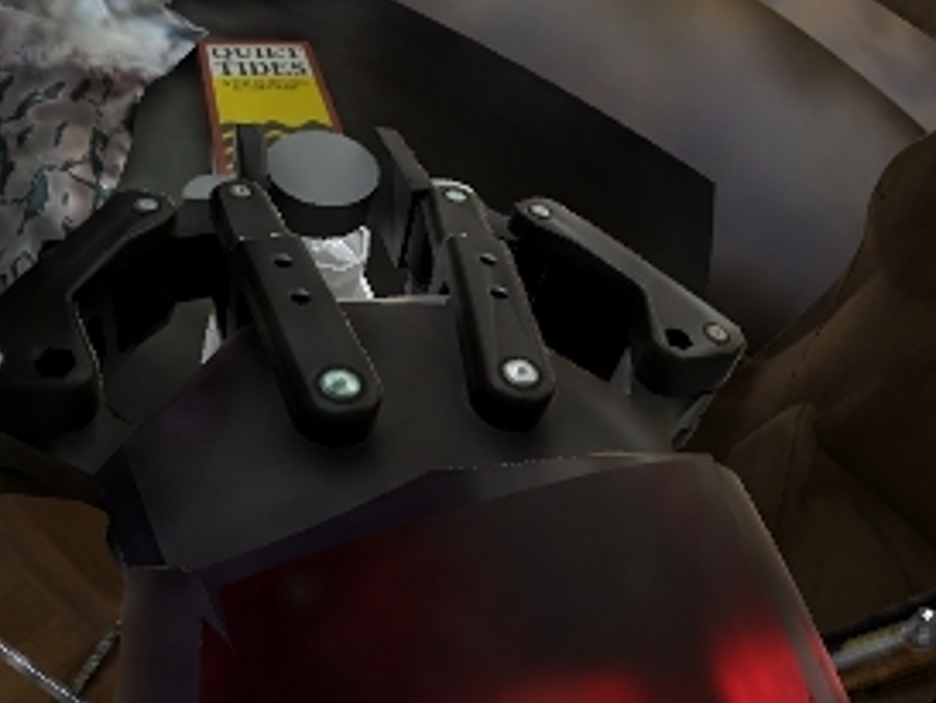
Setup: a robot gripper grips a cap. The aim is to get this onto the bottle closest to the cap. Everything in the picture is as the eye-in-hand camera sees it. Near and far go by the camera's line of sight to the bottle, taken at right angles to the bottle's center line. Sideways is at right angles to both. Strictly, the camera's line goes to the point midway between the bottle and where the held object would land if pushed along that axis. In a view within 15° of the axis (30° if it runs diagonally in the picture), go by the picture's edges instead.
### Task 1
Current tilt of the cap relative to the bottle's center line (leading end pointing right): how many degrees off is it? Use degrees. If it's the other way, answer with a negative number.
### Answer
+5

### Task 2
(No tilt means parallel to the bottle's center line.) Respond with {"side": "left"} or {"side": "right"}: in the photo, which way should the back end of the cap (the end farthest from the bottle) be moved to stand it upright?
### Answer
{"side": "right"}
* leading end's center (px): [316, 199]
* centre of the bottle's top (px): [329, 236]
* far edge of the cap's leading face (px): [328, 166]
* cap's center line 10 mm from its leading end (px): [321, 171]
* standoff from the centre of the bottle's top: 14 mm
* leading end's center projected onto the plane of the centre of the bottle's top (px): [306, 231]
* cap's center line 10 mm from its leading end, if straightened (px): [324, 173]
